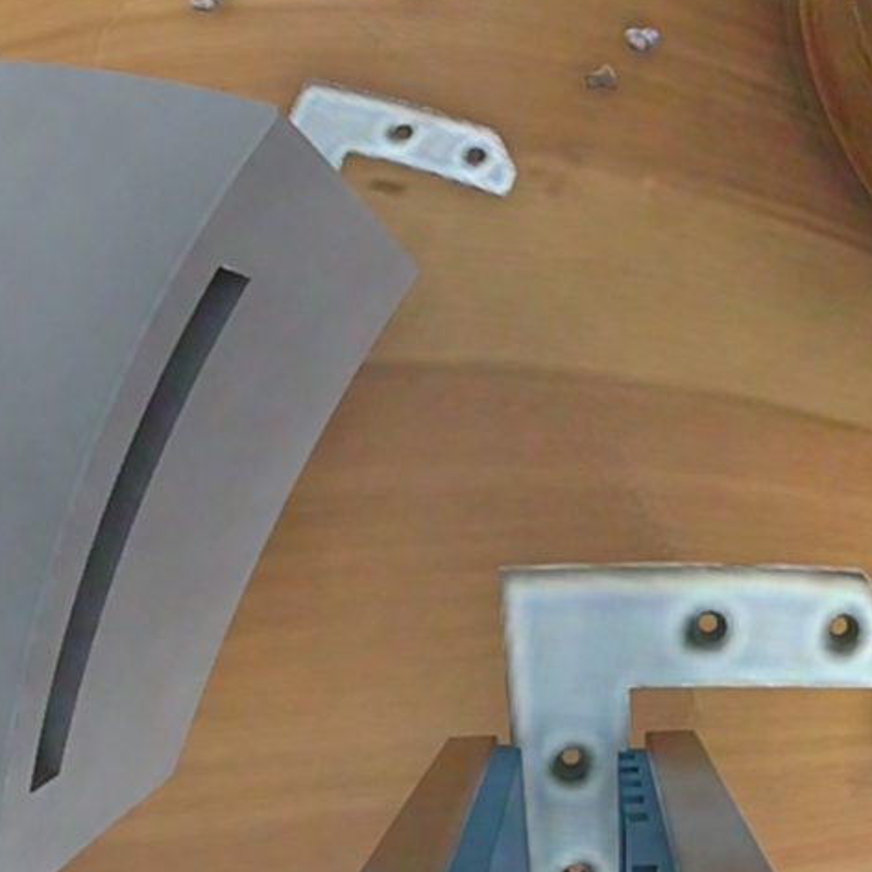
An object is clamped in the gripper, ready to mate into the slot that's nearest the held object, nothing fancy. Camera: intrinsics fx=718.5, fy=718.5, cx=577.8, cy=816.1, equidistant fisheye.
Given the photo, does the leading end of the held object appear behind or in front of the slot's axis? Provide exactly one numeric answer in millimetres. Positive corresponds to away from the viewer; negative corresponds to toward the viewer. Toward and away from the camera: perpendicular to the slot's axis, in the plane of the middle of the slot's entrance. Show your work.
Leading end at (499, 568), slot at (106, 551)
Gap along the axis ≈ 31.2 mm
Pushed straight in, it lands at (256, 432)
Its miss has a component of 69.4 px away from the viewer
Scale that way ≈ 4.46 px/mm
Offset = 69.4 / 4.46 = 15.6 mm
Answer: 15.6
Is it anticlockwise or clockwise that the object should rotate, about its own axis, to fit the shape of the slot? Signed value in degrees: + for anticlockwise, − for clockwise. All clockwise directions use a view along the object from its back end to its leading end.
-1
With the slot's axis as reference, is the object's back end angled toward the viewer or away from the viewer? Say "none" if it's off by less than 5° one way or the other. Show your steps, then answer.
If it were straight, the object would be seen about 87° from end-on
It's seen about 90° from end-on
Its back end leans 90 - 87 = 3° away from the viewer, so its leading end points toward the viewer
Answer: none
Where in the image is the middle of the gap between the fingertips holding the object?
(574, 826)
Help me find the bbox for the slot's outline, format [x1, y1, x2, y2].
[28, 262, 251, 796]
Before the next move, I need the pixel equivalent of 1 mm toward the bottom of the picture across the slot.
11.3
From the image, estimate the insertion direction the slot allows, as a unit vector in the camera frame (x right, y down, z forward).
[-0.84, -0.50, -0.21]
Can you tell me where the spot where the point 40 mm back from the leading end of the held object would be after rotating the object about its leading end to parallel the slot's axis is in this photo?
(802, 766)
